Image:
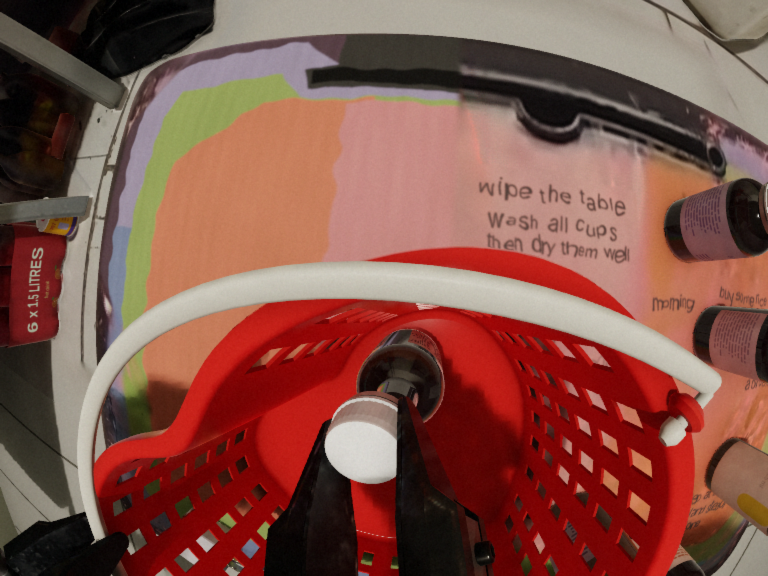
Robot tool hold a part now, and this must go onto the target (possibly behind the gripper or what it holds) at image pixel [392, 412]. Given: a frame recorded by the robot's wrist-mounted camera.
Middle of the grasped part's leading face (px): (376, 422)
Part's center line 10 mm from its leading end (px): (368, 443)
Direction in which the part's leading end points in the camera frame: [0.20, -0.19, 0.96]
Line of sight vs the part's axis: 36°
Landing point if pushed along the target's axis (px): (383, 406)
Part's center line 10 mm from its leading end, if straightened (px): (371, 437)
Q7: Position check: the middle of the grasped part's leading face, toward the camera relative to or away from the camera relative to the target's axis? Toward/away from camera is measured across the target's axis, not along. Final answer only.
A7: Toward
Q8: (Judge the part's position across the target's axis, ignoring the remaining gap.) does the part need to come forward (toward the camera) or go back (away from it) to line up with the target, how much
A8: back, 1 mm
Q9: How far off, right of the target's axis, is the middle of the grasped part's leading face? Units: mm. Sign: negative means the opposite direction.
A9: -3
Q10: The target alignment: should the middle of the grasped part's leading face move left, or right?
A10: Right
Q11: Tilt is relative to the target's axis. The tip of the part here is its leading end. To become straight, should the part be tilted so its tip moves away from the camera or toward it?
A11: It should be tilted so its tip moves away from the camera.
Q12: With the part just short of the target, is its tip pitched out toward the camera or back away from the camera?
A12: Out toward the camera
